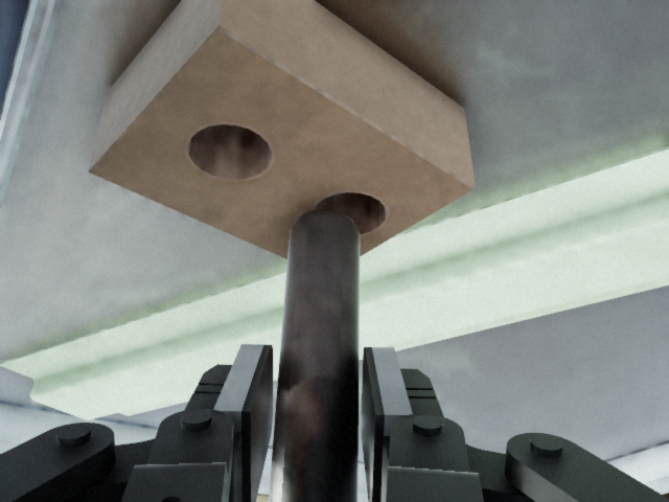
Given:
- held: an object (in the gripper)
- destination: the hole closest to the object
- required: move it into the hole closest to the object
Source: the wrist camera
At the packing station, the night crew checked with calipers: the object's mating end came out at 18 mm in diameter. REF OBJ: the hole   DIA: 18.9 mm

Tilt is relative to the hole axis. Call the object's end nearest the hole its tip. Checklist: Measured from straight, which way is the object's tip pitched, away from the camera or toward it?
The tip is pitched 4.7° toward the camera.
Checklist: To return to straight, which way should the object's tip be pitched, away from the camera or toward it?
The tip should be pitched 4.7° away from the camera.
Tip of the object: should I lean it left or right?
Left.
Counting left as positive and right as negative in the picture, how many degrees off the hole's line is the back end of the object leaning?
2.0°
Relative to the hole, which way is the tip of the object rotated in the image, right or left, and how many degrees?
Right, 2.0 degrees
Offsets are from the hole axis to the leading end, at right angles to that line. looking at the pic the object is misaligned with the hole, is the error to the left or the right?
to the left
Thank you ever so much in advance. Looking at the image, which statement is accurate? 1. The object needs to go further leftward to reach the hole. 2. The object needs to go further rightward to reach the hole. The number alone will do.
2
